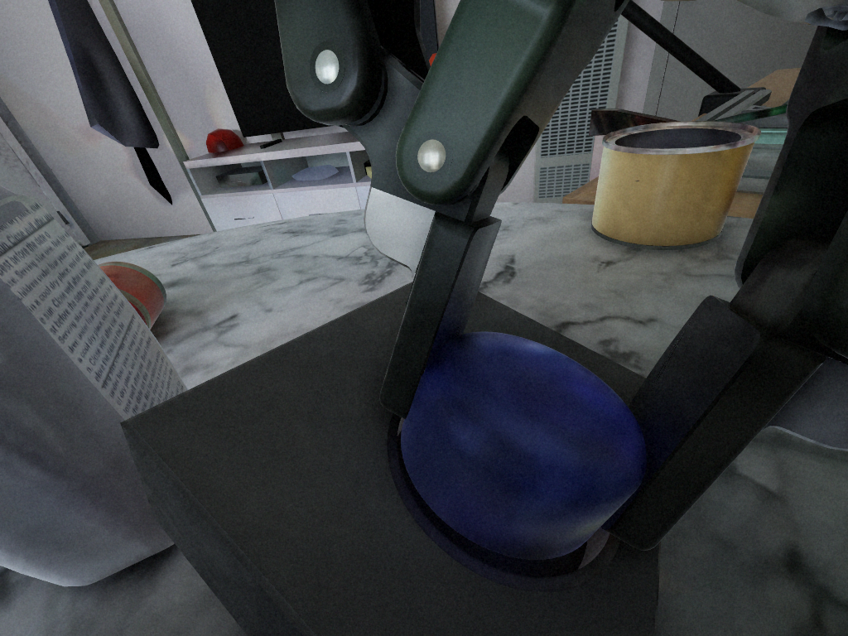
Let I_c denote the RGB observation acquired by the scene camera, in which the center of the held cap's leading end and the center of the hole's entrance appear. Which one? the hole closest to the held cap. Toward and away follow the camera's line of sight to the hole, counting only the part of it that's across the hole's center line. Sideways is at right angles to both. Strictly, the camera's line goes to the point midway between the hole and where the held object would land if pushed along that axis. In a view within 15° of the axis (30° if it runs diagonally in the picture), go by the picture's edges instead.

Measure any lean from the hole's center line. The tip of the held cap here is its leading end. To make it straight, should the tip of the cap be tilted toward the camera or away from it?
The tip should be tilted 5° away from the camera.

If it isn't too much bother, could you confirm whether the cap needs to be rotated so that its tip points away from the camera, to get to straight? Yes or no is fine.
Yes

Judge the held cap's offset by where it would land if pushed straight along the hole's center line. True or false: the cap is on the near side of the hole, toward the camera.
True

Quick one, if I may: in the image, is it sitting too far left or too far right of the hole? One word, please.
left

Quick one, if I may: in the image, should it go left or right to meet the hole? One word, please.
right
